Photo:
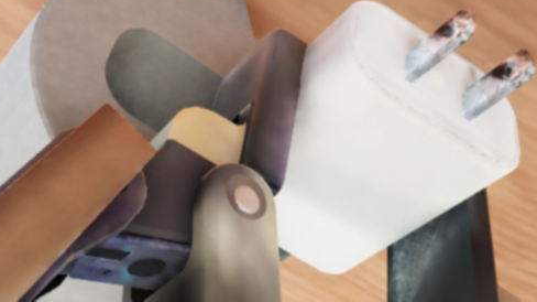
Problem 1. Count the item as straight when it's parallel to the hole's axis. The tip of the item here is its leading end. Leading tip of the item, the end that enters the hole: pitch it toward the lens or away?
Toward the lens
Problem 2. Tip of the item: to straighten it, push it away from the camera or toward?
Toward
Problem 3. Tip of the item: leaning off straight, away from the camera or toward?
Away
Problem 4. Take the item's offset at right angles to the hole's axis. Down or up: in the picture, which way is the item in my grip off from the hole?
down
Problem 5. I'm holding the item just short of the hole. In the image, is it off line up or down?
down
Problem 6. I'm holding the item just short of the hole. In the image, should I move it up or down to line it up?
up
